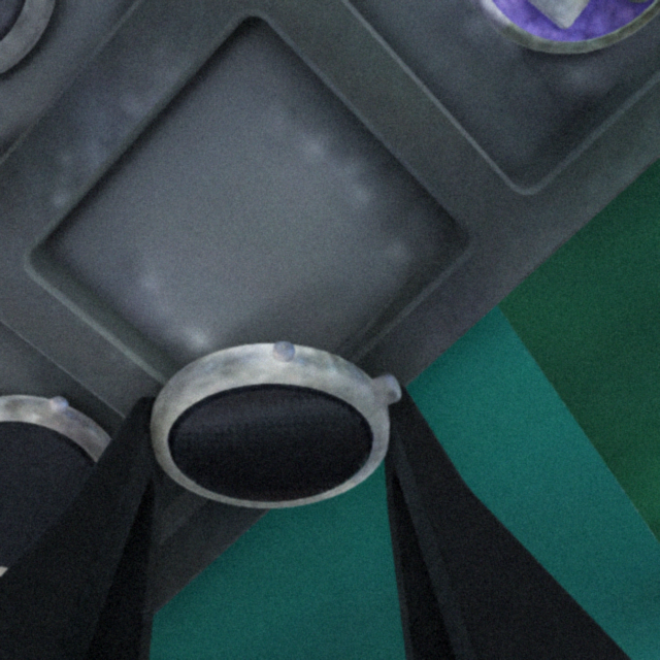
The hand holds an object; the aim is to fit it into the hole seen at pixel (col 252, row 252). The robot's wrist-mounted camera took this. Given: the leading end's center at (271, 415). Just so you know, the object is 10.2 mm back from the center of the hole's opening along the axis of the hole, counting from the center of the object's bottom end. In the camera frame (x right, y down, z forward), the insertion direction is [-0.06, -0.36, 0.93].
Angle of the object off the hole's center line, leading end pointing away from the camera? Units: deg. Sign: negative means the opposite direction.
-25

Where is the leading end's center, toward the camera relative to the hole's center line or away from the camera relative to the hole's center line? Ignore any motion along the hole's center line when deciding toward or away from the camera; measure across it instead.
away

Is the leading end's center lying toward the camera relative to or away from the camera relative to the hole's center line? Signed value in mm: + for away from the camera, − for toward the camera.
29.6

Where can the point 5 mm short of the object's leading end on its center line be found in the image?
(271, 436)

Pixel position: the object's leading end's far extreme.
(266, 478)

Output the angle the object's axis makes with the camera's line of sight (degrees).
53°

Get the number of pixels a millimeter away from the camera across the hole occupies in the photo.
5.0

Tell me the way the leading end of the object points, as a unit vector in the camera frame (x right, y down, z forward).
[-0.05, -0.72, 0.69]

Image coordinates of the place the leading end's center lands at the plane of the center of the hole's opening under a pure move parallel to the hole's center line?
(271, 392)

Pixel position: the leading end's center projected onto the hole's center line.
(250, 267)

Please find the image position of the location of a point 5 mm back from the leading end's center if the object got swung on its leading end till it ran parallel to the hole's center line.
(271, 427)
